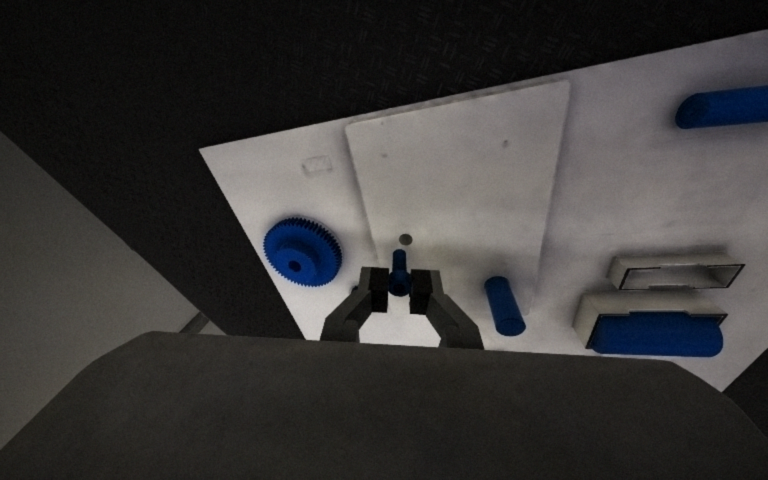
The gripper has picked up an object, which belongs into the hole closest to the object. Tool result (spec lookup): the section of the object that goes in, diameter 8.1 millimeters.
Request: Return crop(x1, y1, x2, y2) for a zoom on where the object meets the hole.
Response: crop(340, 220, 440, 320)
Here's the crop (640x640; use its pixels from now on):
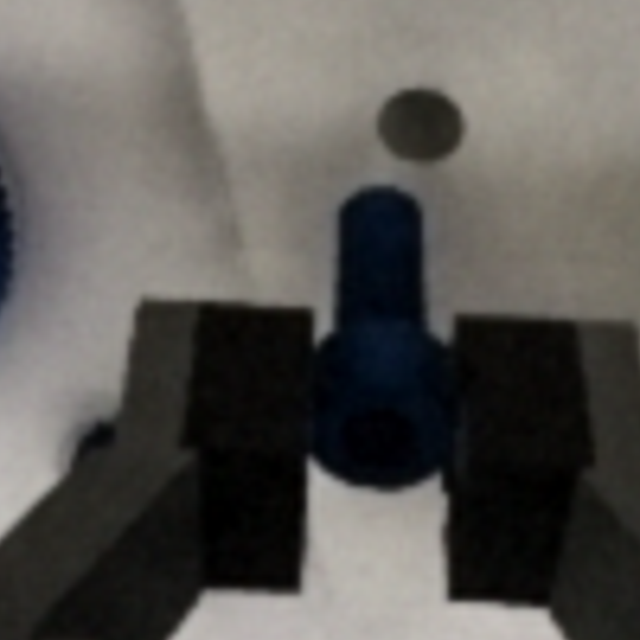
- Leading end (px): (380, 218)
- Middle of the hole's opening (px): (420, 126)
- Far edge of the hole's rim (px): (413, 162)
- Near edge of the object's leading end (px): (385, 185)
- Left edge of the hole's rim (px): (377, 119)
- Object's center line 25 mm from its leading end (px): (381, 412)
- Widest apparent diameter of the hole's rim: 86 px
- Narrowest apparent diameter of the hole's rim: 72 px
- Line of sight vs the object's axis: 40.0 degrees
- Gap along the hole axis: 16.4 mm
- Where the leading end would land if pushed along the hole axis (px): (397, 126)

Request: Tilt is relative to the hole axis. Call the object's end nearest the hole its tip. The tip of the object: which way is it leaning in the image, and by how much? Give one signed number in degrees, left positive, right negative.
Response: 6.9°

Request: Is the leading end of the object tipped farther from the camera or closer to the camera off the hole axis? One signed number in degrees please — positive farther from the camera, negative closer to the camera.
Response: -3.1

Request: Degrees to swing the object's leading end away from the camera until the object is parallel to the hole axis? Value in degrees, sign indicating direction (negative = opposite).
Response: 3.1
